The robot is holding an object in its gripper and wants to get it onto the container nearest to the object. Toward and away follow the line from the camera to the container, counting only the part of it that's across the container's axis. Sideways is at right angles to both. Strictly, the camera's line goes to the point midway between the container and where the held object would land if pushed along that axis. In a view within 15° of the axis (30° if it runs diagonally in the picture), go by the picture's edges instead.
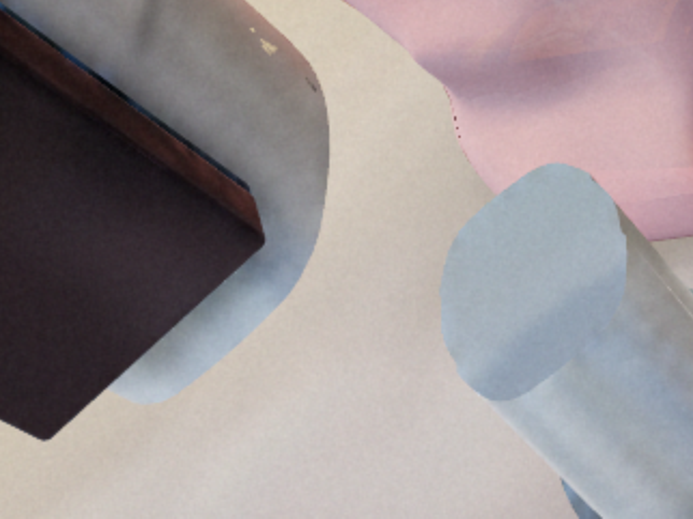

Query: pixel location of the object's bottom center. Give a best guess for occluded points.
x=200, y=189
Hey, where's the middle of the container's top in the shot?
x=527, y=267
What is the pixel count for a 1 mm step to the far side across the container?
4.2
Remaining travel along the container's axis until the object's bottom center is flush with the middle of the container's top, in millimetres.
35.6 mm
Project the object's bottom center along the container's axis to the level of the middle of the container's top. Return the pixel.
x=441, y=422
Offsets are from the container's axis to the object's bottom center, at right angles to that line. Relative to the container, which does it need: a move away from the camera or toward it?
away
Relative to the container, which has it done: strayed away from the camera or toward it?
toward
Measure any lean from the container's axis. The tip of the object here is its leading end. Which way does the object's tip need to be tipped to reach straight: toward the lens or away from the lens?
Toward the lens, by 12°.
